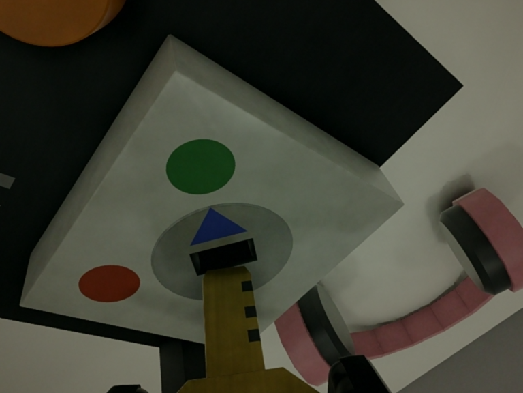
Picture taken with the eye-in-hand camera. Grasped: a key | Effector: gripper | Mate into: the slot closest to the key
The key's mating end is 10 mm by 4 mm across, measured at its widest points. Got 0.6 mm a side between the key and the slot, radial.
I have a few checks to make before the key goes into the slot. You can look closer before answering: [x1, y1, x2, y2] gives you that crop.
[70, 143, 320, 393]
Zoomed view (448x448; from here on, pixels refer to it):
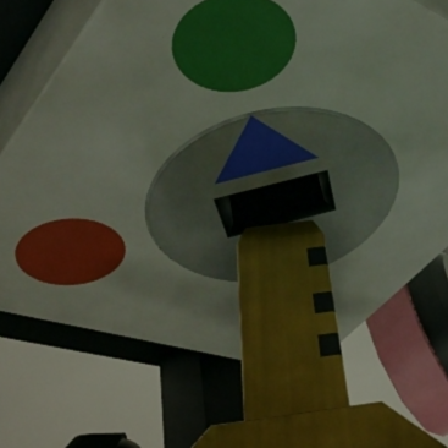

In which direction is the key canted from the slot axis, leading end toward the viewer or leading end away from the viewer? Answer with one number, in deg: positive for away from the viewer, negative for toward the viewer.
+1

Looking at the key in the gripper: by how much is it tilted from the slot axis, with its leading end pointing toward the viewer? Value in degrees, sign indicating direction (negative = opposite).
-1

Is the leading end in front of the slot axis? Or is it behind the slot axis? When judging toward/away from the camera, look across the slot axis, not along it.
Behind

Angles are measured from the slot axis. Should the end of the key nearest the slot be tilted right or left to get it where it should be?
left

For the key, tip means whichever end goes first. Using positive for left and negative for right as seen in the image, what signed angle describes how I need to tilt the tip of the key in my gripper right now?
5°

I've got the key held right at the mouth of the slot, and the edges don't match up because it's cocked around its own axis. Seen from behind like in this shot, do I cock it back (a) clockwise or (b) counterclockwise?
b

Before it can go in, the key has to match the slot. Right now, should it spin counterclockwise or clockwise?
counterclockwise
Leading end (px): (279, 228)
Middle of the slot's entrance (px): (276, 204)
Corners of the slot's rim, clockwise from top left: (220, 201), (322, 174), (330, 207), (231, 233)
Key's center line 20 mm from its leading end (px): (294, 385)
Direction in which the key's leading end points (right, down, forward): [-0.14, -0.65, 0.75]
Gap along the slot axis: 1.4 mm
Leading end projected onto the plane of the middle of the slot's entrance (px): (277, 218)
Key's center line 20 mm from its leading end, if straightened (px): (311, 383)
